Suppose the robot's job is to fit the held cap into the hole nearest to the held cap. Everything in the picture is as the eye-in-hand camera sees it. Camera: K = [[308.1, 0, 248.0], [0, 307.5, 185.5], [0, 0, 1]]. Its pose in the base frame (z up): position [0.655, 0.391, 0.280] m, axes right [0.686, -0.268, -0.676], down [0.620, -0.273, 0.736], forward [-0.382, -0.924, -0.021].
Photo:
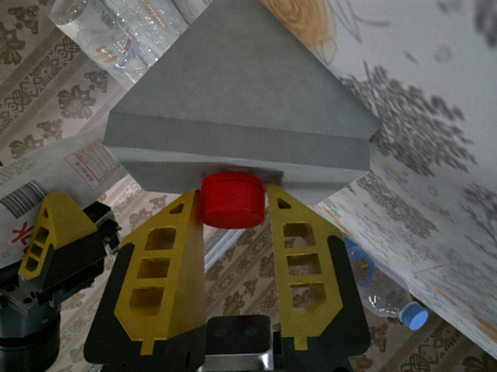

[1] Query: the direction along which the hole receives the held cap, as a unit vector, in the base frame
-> [-0.65, 0.00, -0.76]
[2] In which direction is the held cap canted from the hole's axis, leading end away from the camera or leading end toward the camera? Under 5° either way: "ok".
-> Away
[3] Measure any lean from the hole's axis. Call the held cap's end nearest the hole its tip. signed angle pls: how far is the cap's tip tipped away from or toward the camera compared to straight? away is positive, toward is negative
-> +10°
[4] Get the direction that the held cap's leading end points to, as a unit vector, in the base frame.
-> [-0.72, -0.14, -0.68]
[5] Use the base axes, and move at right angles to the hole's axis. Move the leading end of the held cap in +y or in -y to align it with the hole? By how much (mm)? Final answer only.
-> -y, 0.2 mm
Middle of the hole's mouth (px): x=236, y=180
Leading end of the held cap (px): x=232, y=185
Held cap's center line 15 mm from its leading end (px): x=231, y=216
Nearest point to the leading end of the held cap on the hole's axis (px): x=235, y=185
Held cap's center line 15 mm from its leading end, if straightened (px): x=229, y=217
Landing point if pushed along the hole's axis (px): x=233, y=180
